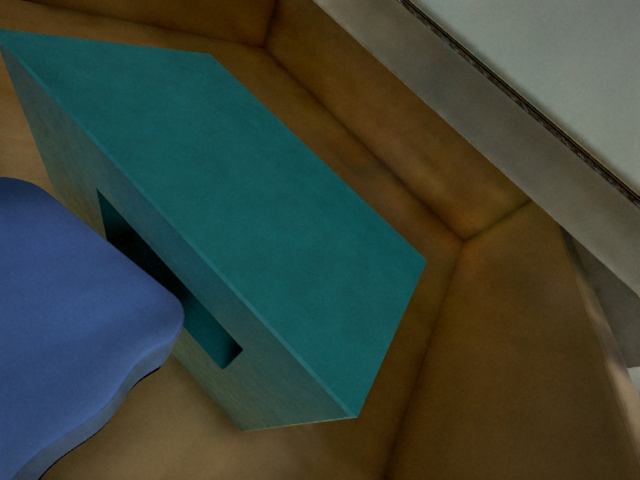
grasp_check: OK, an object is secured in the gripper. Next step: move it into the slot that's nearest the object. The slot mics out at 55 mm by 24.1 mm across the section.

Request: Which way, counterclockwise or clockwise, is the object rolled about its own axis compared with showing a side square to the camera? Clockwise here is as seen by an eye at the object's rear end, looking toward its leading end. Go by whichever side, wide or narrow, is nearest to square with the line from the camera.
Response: counterclockwise
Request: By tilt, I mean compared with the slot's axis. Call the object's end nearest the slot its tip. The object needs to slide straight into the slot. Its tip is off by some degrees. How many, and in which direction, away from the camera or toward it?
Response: 9 degrees, away from the camera.
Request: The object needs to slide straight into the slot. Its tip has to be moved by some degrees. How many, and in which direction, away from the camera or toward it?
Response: 9 degrees, toward the camera.
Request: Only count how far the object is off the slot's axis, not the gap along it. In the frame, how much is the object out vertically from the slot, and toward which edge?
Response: 10.9 mm, toward the top edge
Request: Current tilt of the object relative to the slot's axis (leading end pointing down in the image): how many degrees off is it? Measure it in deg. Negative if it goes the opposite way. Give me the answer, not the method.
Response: -5
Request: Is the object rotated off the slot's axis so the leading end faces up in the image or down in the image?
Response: up
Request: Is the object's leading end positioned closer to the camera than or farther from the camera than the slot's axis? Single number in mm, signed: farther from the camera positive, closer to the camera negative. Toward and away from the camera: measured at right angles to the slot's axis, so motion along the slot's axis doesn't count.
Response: 3.4
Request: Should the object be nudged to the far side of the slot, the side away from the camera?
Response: No
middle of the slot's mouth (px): (164, 286)
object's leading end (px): (111, 266)
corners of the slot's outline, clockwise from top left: (95, 186), (243, 350), (222, 370), (107, 240)
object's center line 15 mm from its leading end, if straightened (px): (30, 302)
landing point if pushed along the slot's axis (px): (137, 254)
